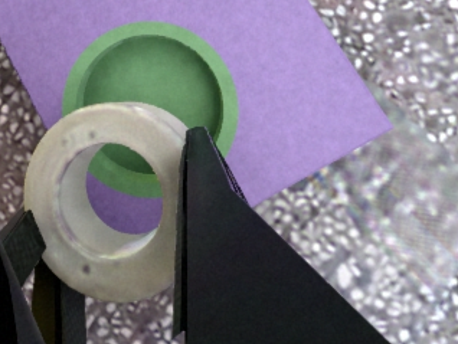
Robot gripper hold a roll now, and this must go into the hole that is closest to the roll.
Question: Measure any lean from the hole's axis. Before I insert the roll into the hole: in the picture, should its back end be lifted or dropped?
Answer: Dropped

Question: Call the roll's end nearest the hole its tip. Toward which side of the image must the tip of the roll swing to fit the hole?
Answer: Left

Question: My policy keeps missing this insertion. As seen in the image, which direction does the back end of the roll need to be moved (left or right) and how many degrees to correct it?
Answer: Right, 9.3 degrees

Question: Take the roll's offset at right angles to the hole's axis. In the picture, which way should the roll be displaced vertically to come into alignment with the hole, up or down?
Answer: Up

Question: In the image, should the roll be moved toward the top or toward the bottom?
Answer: Top

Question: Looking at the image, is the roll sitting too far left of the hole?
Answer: Yes

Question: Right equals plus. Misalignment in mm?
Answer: -3 mm

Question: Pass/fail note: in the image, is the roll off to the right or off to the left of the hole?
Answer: Off to the left
